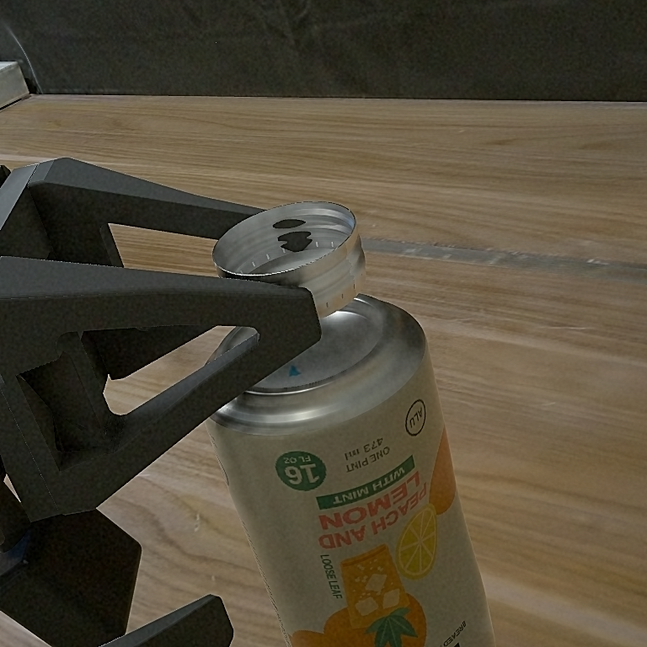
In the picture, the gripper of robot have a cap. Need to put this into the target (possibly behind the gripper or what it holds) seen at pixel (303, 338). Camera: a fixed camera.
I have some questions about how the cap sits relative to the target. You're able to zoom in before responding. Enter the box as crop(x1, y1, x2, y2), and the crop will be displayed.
crop(170, 120, 460, 410)
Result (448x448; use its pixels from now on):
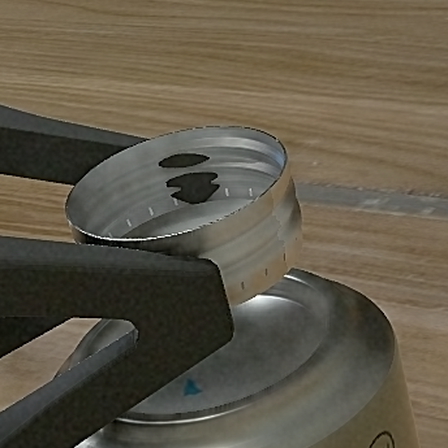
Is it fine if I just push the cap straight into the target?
Not yet. Move the cap 2.6 mm left. Then push it straight in.
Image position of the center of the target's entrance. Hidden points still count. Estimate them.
(205, 337)
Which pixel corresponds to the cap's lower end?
(199, 264)
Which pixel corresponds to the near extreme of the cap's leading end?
(215, 317)
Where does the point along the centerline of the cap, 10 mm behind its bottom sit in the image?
(185, 215)
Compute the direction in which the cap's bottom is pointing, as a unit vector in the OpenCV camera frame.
[0.23, 0.83, 0.51]
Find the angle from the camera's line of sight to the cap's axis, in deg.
61
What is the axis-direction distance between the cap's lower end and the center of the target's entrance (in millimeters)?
14.9
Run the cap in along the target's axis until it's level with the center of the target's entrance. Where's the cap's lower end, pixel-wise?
(220, 335)
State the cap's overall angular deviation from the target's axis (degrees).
1
